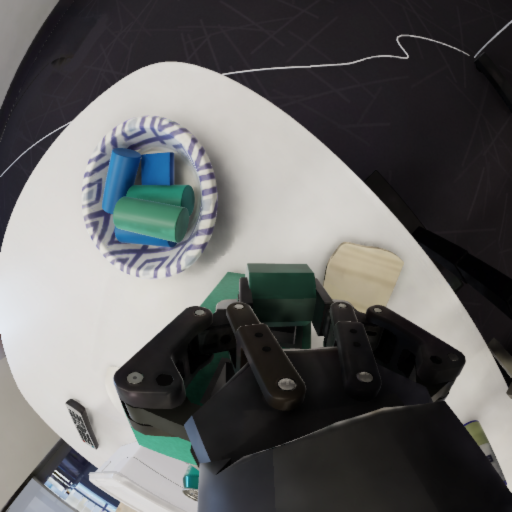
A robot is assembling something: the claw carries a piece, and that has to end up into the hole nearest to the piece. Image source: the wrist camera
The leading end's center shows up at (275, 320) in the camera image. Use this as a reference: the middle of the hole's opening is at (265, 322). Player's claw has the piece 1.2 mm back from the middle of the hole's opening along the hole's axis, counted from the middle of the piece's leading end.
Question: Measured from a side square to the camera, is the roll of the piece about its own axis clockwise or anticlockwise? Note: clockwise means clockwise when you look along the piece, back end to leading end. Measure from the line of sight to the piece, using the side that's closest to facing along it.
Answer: anticlockwise
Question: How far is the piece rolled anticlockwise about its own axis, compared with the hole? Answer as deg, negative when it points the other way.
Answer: 17
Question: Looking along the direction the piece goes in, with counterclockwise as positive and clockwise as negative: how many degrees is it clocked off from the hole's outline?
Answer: 17°
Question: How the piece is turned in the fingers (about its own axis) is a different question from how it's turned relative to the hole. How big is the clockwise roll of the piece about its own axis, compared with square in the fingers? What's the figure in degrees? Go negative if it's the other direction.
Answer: -2
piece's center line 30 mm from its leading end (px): (279, 280)
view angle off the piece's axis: 58°
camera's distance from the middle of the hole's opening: 17.8 cm
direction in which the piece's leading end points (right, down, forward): [-0.05, 0.95, 0.32]
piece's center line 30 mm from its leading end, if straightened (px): (279, 279)
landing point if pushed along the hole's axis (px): (274, 321)
